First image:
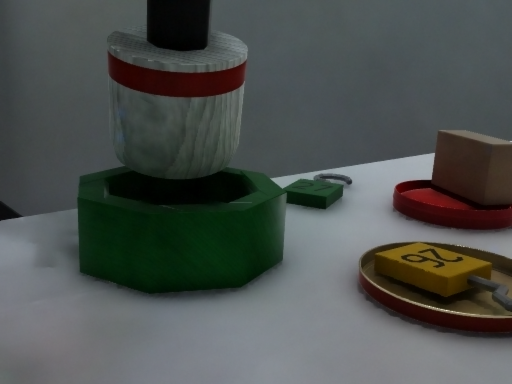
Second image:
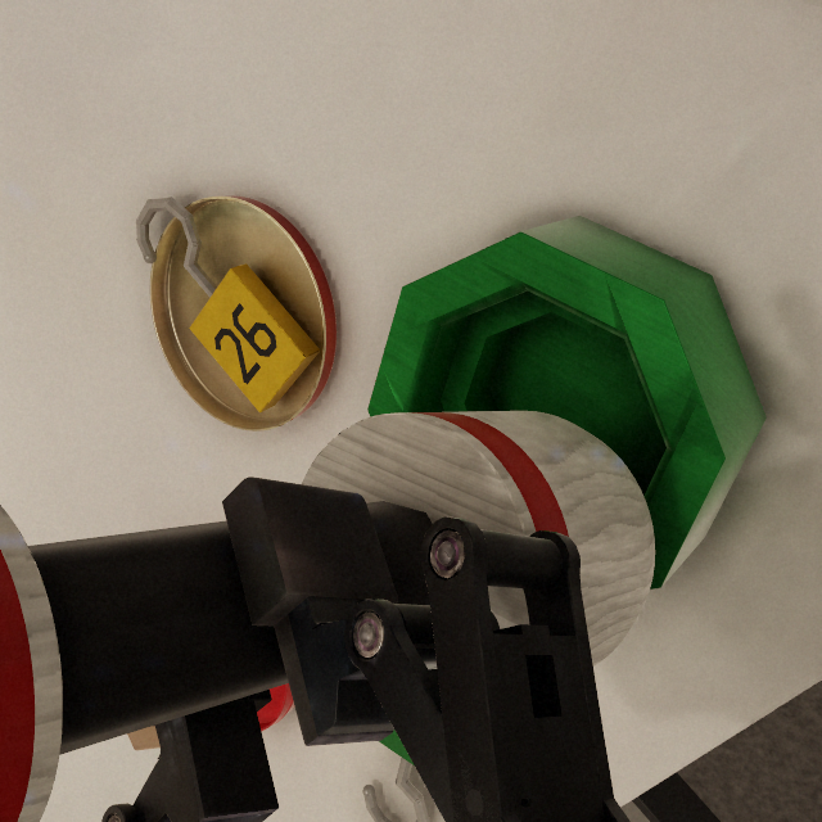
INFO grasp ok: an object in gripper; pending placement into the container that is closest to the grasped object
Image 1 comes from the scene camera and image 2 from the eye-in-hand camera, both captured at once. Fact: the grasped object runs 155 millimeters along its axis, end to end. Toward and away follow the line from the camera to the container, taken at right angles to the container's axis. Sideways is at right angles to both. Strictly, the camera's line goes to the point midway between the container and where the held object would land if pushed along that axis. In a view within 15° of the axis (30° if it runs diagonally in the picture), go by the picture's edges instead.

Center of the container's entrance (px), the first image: [181, 183]
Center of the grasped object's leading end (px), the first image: [174, 151]
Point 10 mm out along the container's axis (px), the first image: [181, 158]
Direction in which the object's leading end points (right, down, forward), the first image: [-0.10, 0.86, 0.49]
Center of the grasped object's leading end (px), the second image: [543, 540]
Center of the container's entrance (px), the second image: [525, 431]
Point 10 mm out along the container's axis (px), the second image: [502, 445]
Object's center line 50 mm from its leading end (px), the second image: [381, 575]
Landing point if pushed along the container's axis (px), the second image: [561, 524]
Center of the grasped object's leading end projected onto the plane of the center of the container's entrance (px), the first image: [174, 171]
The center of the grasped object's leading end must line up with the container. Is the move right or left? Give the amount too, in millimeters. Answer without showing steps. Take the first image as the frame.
Right, 2.7 mm
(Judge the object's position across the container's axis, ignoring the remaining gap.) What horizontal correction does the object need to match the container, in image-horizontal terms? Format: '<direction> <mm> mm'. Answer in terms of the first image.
right 2.7 mm
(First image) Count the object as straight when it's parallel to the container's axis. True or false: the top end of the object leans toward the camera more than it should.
True
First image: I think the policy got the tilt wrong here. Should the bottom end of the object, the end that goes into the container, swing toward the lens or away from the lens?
toward
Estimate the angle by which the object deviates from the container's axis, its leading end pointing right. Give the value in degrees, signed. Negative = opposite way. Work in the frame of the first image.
-1
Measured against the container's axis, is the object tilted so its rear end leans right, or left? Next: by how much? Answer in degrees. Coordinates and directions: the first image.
Right, 1°
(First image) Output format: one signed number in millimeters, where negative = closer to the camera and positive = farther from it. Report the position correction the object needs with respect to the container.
-20.8
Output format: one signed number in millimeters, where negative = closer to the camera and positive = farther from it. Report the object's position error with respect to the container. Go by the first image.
20.8
